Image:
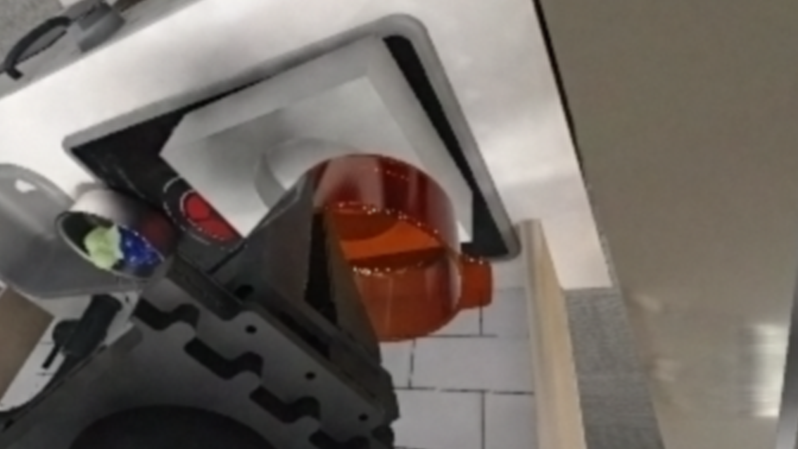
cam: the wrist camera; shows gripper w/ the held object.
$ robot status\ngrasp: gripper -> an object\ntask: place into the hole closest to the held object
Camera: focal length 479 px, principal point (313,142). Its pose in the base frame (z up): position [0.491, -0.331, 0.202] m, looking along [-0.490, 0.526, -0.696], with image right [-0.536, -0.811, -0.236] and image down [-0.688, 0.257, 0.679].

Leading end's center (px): (369,217)
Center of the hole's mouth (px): (326,194)
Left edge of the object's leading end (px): (290,198)
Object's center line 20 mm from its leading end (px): (365,248)
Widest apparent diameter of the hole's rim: 154 px
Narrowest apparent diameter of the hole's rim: 97 px
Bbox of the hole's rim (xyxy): [253, 138, 404, 241]
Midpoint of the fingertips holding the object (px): (306,187)
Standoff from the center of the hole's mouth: 20.1 mm
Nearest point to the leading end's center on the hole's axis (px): (318,224)
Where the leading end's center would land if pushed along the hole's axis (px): (375,186)

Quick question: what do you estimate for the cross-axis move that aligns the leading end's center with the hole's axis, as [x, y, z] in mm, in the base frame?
[2.5, 28.7, 0.0]

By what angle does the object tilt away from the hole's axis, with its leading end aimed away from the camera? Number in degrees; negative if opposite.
8

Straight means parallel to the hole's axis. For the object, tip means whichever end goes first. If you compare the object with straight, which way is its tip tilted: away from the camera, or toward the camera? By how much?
Away from the camera, 8 degrees

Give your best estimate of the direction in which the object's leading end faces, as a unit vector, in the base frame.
[-0.10, 0.11, -0.99]

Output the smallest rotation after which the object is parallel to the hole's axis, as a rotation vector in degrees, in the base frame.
[-6, -6, 0]

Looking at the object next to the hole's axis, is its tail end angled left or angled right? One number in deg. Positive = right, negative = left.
1

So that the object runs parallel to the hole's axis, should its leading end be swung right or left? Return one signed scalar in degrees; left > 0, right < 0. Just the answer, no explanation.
-1

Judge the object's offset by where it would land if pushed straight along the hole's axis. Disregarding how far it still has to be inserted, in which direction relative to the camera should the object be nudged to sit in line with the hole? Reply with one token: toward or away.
away

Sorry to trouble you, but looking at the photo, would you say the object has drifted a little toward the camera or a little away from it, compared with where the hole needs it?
toward

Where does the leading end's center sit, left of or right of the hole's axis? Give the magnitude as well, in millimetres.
Right, 23.8 mm

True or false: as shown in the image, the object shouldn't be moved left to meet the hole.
False

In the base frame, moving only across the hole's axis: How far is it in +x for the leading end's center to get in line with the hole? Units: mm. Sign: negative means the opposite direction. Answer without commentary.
2.5
